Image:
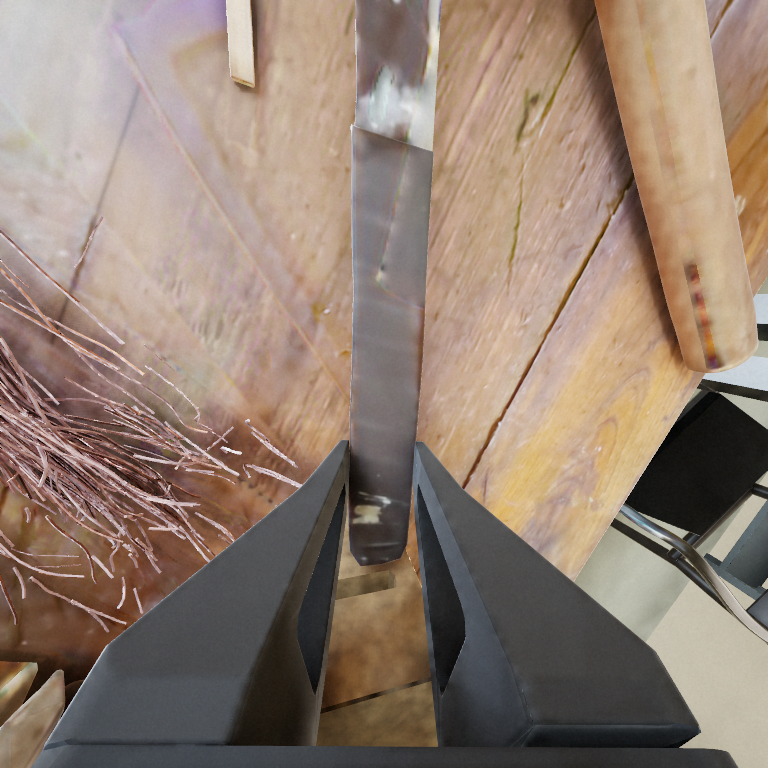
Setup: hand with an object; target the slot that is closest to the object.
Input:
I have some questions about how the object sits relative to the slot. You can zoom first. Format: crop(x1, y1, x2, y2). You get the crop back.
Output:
crop(230, 340, 520, 630)
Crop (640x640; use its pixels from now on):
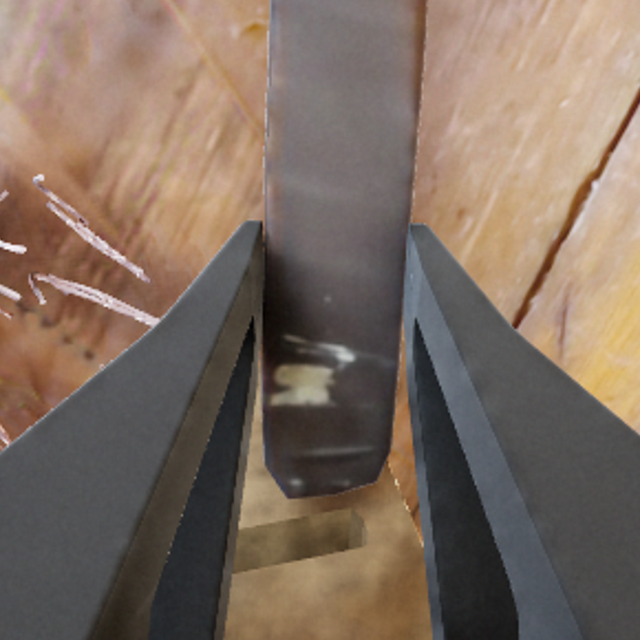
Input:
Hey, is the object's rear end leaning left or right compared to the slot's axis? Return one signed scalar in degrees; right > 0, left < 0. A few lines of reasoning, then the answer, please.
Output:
Leading end at (323, 492)
50 mm back along its center line: (334, 238)
If it were straight, that would be at (334, 238)
The difference has a component of 0.3 px left
At about 6.19 px/mm, that's 0.3 / 6.19 = 0.0 mm
Its rear end leans asin(0.0 / 50) = 0° that way
Answer: 0
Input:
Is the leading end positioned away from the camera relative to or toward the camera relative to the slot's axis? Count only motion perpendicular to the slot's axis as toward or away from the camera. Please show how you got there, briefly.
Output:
Leading end at (323, 492), slot at (285, 540)
Gap along the axis ≈ 3.0 mm
Pushed straight in, it lands at (323, 505)
Its miss has a component of 35.7 px away from the camera
Scale that way ≈ 4.94 px/mm
Offset = 35.7 / 4.94 = 7.2 mm
Answer: away
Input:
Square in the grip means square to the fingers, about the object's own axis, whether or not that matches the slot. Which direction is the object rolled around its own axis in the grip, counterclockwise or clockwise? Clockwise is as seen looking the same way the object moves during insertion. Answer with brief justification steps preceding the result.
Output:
Across its leading end, its midline runs from (282, 496) to (364, 488)
Square in the fingers, that would run from (282, 491) to (365, 493)
So it's rolled about 9° counterclockwise
Answer: counterclockwise
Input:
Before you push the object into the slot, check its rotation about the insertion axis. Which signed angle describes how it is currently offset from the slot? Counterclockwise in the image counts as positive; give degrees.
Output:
-5°
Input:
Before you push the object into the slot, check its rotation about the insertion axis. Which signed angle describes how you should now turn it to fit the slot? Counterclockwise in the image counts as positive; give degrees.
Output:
+5°
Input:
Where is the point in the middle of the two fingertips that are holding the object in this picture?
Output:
(334, 250)
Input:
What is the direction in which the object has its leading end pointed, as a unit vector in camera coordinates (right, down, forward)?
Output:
[-0.04, 0.97, 0.25]
